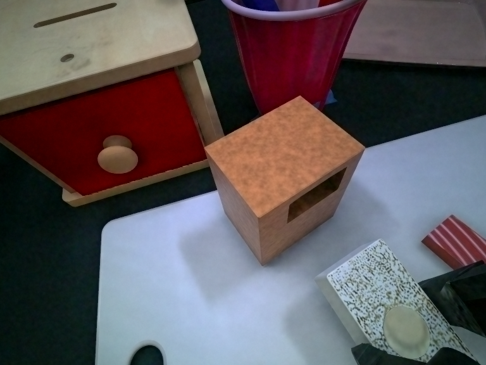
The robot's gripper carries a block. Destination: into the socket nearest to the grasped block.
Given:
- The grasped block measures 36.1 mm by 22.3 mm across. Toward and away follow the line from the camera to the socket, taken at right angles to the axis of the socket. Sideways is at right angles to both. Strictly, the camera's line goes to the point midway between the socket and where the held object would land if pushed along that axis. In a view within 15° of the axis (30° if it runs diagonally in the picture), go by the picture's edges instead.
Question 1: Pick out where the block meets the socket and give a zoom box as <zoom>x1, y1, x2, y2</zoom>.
<zoom>206, 85, 486, 365</zoom>
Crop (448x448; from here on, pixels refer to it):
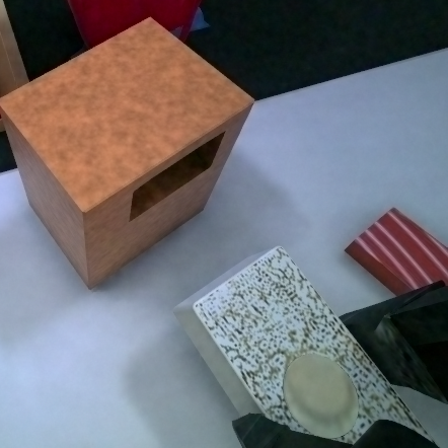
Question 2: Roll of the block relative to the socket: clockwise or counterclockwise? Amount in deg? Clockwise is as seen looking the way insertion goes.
Clockwise, 0.6°
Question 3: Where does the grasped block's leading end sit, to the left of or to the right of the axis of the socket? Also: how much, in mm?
Left, 11 mm
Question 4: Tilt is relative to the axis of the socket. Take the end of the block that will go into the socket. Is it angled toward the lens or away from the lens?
Toward the lens
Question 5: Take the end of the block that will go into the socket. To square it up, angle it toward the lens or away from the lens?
Away from the lens
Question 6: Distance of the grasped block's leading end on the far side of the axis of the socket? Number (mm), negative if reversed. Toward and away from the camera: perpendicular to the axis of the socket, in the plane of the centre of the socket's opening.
17
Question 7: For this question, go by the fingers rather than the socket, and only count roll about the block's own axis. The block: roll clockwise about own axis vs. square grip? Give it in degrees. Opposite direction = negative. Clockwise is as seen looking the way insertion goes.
-5.6
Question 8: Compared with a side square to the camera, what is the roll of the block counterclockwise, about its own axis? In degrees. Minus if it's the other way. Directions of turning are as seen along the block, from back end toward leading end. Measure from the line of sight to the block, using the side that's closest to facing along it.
-22.8
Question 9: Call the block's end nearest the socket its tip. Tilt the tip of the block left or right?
Left
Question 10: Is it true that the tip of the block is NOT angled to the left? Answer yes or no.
yes
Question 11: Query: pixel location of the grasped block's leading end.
[223, 277]
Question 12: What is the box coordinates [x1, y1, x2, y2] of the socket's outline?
[128, 128, 226, 222]
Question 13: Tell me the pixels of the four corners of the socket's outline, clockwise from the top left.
[133, 190], [226, 128], [210, 167], [128, 222]
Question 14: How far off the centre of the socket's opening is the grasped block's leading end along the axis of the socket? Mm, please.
31 mm
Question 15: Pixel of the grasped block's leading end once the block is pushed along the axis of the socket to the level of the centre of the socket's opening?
[161, 208]
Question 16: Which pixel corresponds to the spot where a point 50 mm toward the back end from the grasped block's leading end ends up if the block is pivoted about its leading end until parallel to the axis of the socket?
[360, 429]
